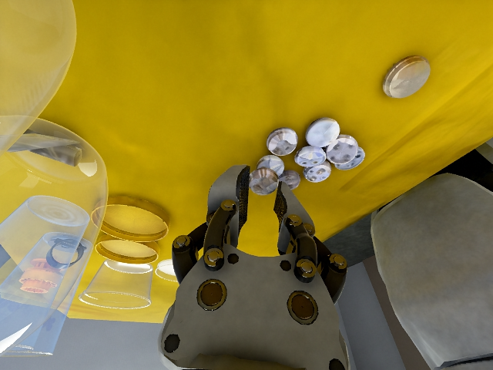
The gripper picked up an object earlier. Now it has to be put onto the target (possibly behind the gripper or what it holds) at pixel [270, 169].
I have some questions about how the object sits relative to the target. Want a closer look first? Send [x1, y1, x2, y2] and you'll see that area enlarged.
[220, 120, 320, 220]
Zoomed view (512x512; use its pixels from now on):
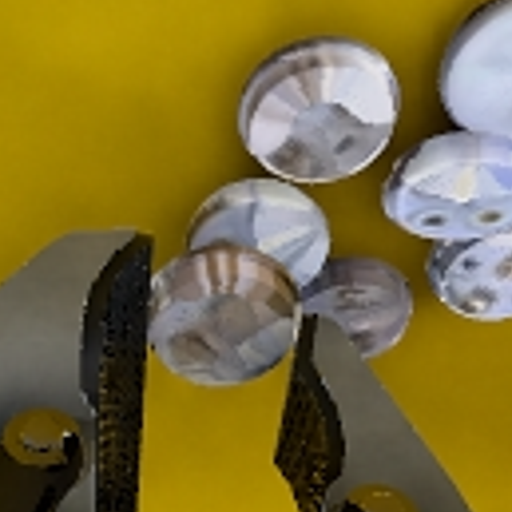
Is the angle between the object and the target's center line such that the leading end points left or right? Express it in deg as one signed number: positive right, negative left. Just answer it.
-1
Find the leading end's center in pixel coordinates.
(220, 307)
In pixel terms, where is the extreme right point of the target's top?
(331, 242)
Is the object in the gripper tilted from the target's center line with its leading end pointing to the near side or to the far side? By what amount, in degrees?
9° to the far side
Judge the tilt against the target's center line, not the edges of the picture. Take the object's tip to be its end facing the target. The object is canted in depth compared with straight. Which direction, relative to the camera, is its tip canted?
Away from the camera
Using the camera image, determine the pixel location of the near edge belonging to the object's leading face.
(211, 242)
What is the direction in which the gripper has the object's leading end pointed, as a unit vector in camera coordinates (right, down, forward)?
[-0.01, -0.63, 0.78]
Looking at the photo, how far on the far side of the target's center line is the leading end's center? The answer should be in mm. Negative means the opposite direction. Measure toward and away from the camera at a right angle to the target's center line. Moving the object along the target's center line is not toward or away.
-6
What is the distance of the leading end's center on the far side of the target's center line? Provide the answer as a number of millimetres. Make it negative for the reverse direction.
-6
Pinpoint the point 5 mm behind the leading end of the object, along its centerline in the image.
(222, 326)
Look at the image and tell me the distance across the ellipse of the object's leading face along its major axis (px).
158
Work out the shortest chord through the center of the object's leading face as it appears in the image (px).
123
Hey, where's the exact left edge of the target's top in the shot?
(185, 261)
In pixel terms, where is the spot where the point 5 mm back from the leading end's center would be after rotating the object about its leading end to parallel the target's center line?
(222, 330)
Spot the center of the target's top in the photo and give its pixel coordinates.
(257, 252)
